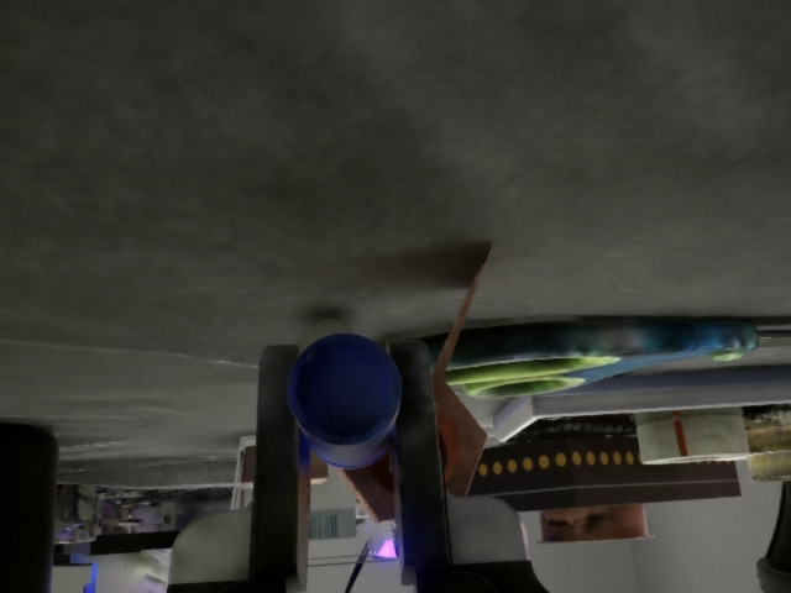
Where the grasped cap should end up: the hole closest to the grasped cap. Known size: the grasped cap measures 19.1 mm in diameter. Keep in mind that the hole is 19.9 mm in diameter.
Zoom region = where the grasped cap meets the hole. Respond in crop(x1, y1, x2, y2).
crop(120, 203, 510, 593)
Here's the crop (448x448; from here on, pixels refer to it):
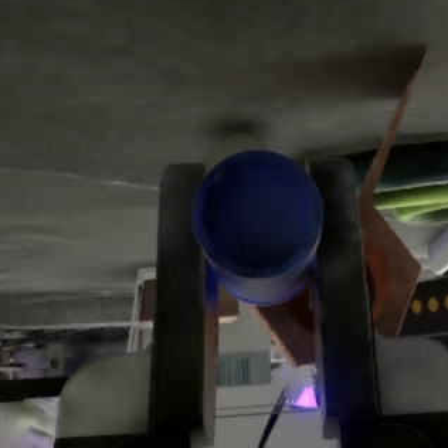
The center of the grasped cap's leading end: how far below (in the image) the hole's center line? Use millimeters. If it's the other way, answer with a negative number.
-4.6
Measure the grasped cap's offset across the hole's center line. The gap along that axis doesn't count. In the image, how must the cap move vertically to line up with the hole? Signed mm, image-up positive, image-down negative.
-4.6 mm
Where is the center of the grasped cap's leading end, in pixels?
(264, 249)
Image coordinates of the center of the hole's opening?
(333, 278)
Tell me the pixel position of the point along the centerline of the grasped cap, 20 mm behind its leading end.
(261, 230)
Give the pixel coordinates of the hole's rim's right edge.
(390, 279)
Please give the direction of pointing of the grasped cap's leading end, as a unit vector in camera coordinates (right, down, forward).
[-0.04, 0.31, 0.95]
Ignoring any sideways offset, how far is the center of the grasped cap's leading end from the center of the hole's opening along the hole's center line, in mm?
Can't tell exactly from nearly end-on: roughly 0 to 9 mm. A look from the side would help.
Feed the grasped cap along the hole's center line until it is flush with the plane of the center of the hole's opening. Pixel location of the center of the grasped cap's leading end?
(264, 252)
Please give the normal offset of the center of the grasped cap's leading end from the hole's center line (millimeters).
13.1
